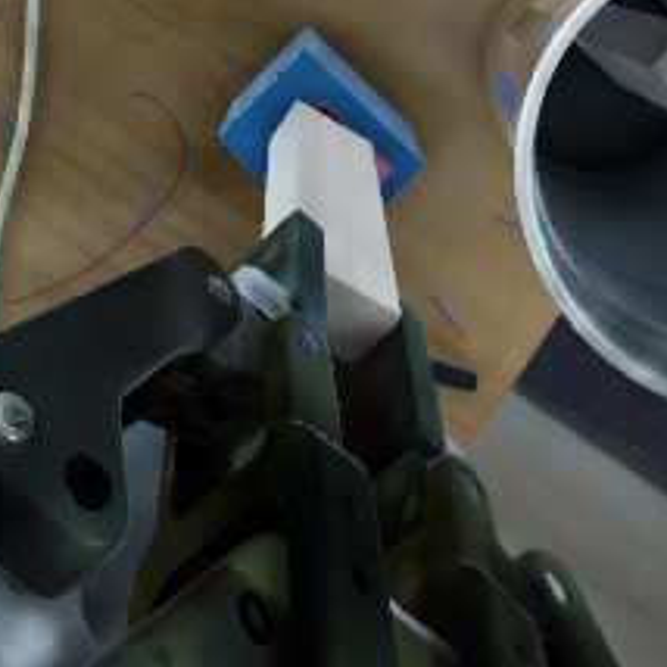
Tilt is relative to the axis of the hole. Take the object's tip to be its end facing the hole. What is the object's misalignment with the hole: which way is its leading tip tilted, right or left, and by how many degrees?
Left, 2 degrees
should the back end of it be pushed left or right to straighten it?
left
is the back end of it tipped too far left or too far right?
right
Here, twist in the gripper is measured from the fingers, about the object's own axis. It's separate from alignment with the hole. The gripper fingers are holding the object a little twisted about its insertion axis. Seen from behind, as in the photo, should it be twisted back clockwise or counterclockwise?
Clockwise
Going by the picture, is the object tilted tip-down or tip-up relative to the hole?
tip-up
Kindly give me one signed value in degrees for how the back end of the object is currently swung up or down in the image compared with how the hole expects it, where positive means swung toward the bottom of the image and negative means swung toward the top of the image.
+12°
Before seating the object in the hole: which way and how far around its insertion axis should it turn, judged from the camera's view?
clockwise 12°
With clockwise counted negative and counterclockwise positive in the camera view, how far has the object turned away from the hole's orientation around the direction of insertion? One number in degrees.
+12°
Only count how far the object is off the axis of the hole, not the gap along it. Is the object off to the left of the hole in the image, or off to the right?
It's off to the left.
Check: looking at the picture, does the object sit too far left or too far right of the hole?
Too far left
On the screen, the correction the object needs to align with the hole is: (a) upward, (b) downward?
(b) downward
